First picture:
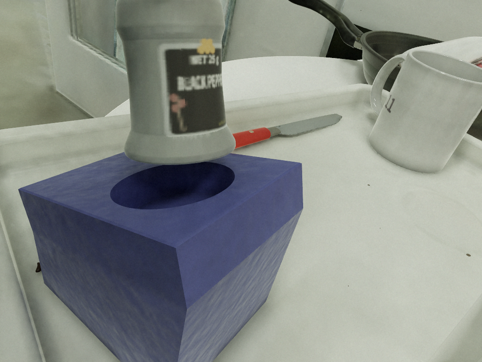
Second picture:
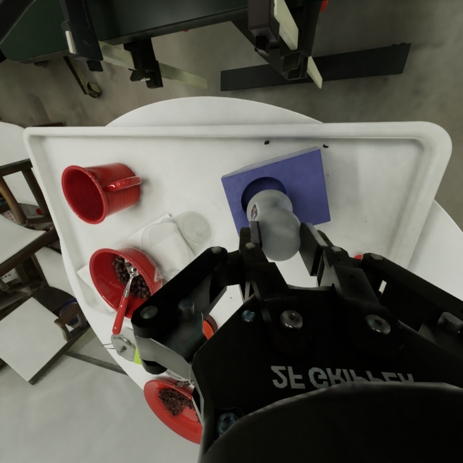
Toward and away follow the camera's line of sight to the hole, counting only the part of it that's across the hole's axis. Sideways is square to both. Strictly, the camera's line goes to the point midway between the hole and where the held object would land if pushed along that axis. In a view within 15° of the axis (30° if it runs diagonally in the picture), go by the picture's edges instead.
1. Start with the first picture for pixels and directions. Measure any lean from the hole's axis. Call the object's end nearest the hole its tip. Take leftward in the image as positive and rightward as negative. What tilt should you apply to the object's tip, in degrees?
-4.3°

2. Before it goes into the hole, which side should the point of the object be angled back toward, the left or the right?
It should be angled back toward the right.

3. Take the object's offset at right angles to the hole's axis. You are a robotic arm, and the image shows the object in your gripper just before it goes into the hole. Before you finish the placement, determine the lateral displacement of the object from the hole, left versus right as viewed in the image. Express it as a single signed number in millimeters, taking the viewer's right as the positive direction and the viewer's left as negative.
+5.1 mm

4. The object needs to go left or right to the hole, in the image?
Left

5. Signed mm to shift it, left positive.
5.1 mm

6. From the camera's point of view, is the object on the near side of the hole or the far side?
The far side.
